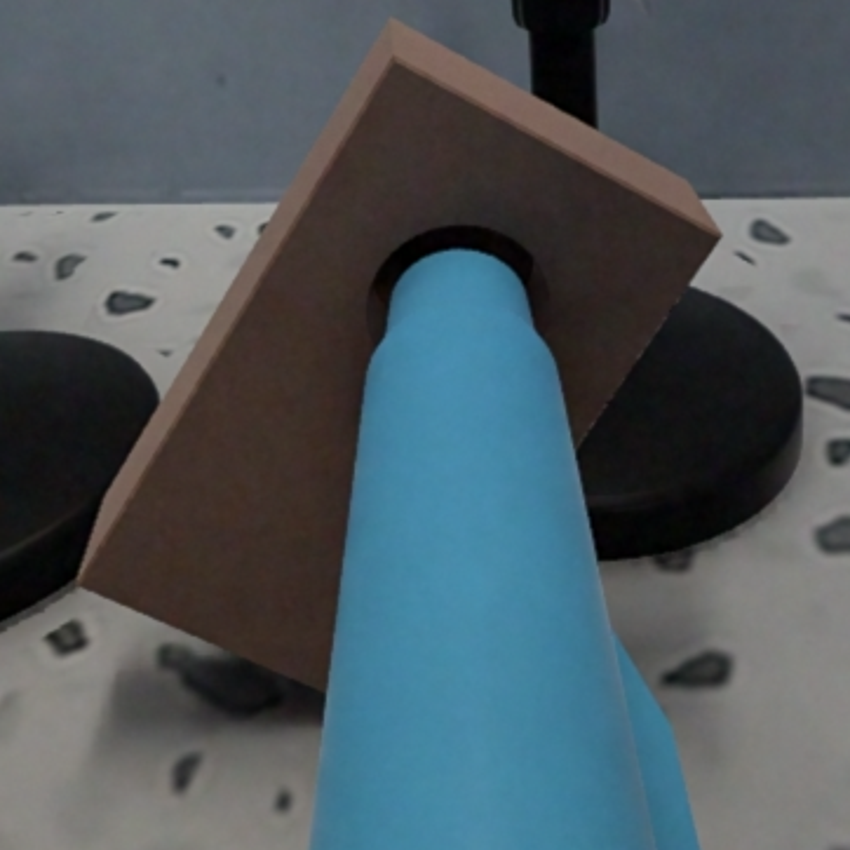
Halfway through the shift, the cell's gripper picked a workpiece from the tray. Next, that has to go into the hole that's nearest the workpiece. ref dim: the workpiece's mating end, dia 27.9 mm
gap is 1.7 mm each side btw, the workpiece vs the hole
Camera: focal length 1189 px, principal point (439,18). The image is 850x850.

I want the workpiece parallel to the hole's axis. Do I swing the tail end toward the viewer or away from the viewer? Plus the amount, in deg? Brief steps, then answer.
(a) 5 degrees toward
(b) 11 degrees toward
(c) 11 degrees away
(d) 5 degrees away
Leading end at (458,304)
50 mm back along its center line: (468,527)
If it were straight, that would be at (488,497)
The difference has a component of 28.6 px away from the viewer
At about 6.76 px/mm, that's 28.6 / 6.76 = 4.2 mm
Its tail end leans asin(4.2 / 50) = 5° that way, so its leading end points toward the viewer
So: a
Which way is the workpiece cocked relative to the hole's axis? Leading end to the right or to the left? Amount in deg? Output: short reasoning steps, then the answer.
Leading end at (458,304)
50 mm back along its center line: (468,527)
If it were straight, that would be at (488,497)
The difference has a component of 24.6 px to the left
At about 7.88 px/mm, that's 24.6 / 7.88 = 3.1 mm
Its tail end leans asin(3.1 / 50) = 4° that way, so its leading end points to the right
So: Right, 4 degrees
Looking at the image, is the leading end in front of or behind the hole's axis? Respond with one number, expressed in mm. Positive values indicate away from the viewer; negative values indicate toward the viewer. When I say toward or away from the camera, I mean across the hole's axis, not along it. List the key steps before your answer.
Leading end at (458,304), hole at (458,310)
Gap along the axis ≈ 1.2 mm
Pushed straight in, it lands at (458,301)
Its miss has a component of 9.3 px toward the viewer
Scale that way ≈ 5.37 px/mm
Offset = 9.3 / 5.37 = 1.7 mm
So: -1.7
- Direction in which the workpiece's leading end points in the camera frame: [-0.01, -0.34, 0.94]
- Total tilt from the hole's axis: 6 degrees
